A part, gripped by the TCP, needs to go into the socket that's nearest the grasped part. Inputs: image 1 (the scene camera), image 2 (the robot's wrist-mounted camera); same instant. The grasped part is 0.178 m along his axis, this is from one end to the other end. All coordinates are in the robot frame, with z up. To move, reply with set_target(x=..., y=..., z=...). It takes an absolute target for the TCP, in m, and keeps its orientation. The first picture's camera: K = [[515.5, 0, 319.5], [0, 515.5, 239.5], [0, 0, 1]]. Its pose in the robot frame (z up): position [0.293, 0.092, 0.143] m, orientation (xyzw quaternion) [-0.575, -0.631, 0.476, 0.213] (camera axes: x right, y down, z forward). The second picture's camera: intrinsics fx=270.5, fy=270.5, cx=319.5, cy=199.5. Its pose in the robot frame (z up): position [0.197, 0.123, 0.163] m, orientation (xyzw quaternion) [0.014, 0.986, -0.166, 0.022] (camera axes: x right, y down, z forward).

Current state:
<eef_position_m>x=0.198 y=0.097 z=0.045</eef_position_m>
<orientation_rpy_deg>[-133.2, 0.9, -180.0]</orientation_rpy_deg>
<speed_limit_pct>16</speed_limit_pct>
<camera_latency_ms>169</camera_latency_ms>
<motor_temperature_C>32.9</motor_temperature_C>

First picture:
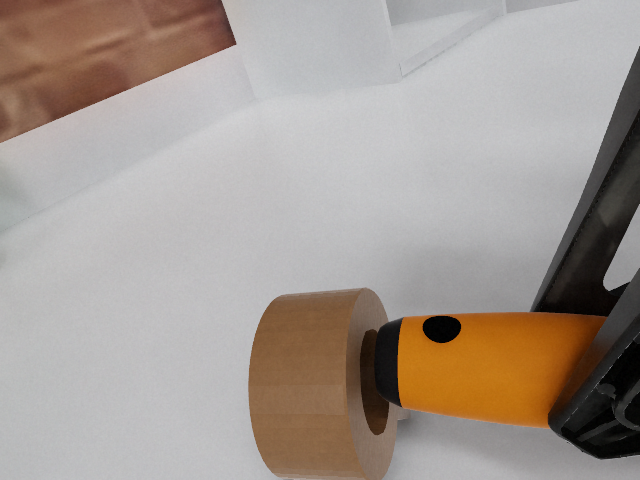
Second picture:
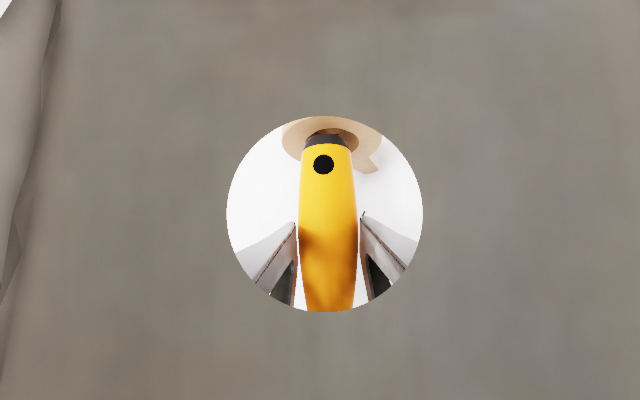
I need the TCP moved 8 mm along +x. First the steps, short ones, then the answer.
Now at x=0.198 y=0.097 z=0.045
Move by x=0.008 y=0.000 z=0.000
x: 0.198 + 0.008 = 0.206
y: 0.097 + 0.000 = 0.097
z: 0.045 + 0.000 = 0.045
Answer: set_target(x=0.206, y=0.097, z=0.045)
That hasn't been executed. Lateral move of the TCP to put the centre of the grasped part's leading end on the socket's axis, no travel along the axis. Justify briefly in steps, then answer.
Now at x=0.198 y=0.097 z=0.045
Move by x=-0.003 y=0.000 z=-0.010
x: 0.198 - 0.003 = 0.195
y: 0.097 + 0.000 = 0.097
z: 0.045 - 0.010 = 0.035
Answer: set_target(x=0.195, y=0.097, z=0.035)
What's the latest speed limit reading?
16%
